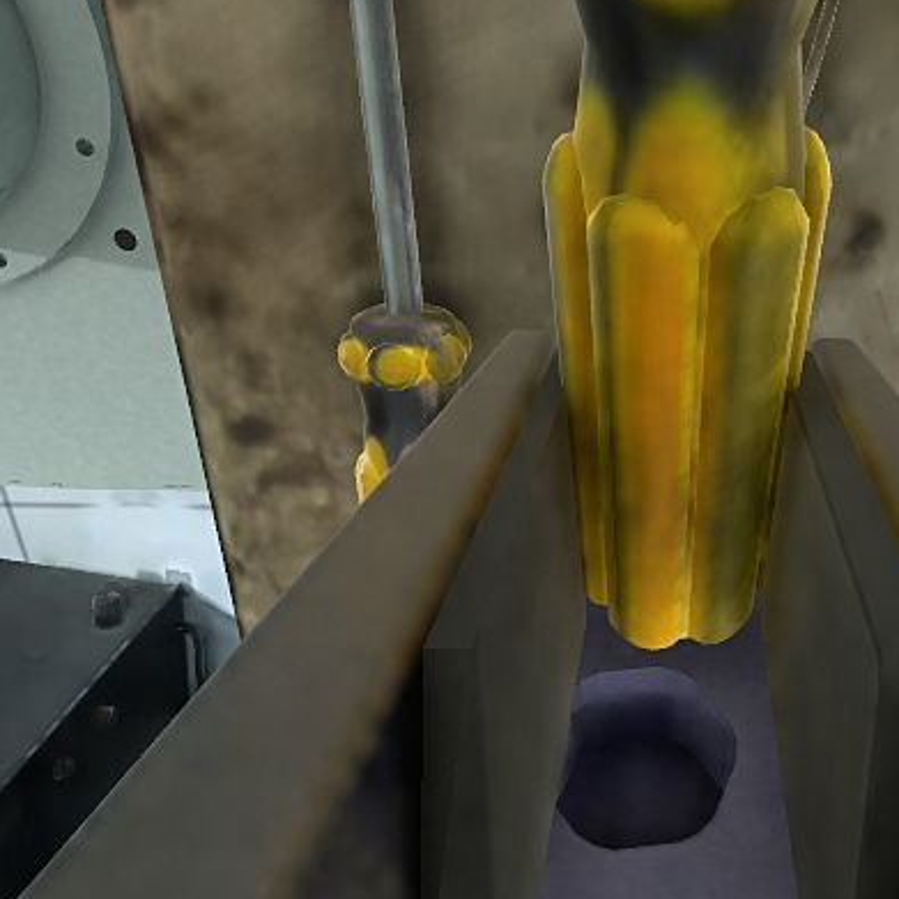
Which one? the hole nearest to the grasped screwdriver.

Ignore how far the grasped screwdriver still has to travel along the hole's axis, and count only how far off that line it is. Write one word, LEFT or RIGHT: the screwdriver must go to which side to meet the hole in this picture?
LEFT
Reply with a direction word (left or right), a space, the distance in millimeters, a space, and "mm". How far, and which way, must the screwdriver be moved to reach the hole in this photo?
left 3.7 mm
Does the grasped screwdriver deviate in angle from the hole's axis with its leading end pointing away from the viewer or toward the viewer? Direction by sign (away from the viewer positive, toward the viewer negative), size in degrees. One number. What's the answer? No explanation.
0
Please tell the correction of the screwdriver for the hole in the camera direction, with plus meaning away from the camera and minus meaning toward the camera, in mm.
-13.6 mm
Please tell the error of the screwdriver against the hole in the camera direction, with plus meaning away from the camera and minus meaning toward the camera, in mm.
+13.6 mm
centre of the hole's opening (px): (637,752)
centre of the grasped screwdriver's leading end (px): (673,586)
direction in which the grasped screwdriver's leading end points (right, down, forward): [-0.04, 0.64, 0.77]
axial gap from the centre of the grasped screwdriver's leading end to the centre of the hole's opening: 8.9 mm
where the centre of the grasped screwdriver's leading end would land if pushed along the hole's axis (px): (673,634)
